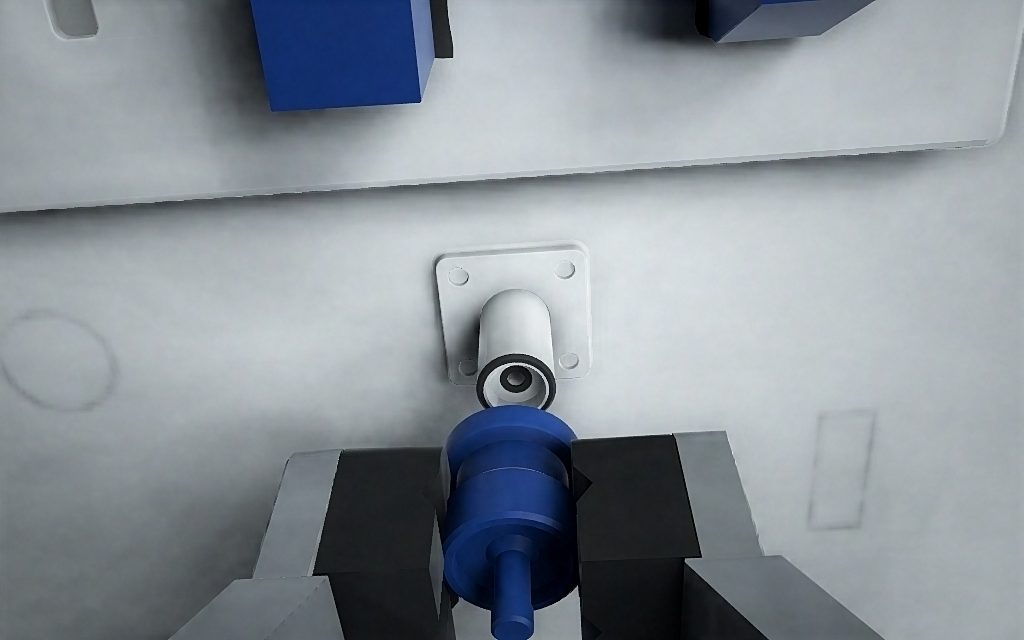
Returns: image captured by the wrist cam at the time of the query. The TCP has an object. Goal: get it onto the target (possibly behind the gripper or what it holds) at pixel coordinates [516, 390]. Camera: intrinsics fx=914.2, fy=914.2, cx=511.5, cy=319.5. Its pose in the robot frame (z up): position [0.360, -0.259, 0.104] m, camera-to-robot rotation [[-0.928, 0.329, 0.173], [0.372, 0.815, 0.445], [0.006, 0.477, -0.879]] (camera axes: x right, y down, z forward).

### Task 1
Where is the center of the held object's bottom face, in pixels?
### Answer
(512, 456)
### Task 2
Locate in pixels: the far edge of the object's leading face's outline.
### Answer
(513, 507)
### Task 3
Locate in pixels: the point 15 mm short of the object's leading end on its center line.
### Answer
(512, 567)
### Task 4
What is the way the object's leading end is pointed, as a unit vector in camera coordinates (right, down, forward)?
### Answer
[0.00, -0.55, 0.84]
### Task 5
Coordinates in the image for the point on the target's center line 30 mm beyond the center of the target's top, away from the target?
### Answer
(520, 606)
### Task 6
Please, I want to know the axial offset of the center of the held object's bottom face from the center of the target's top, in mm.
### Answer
3.2 mm
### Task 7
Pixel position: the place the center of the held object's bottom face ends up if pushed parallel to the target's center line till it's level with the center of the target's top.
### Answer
(512, 438)
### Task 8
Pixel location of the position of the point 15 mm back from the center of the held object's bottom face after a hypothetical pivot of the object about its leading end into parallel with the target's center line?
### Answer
(513, 557)
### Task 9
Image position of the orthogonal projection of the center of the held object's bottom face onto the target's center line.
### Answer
(516, 407)
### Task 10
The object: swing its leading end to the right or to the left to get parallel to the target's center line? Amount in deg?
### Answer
0°
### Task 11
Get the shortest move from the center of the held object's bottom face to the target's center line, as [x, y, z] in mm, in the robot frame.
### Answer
[-2.7, -5.5, 0.0]
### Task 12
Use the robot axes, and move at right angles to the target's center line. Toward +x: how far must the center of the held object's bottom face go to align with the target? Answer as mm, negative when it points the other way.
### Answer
-2.7
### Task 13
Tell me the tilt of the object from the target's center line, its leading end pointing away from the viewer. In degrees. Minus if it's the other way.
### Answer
-5
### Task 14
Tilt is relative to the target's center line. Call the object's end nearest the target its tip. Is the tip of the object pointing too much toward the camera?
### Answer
Yes
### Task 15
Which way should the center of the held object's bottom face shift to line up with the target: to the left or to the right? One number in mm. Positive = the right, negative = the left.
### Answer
0.5
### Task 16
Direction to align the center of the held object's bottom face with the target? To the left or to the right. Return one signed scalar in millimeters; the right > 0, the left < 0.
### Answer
0.5
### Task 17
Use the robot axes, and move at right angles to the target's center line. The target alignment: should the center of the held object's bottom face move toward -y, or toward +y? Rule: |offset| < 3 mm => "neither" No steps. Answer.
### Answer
-y
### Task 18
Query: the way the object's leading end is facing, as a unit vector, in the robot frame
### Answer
[-0.04, -0.07, -1.00]
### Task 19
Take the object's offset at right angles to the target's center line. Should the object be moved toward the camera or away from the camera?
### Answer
toward the camera
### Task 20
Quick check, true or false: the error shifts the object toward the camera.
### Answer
False
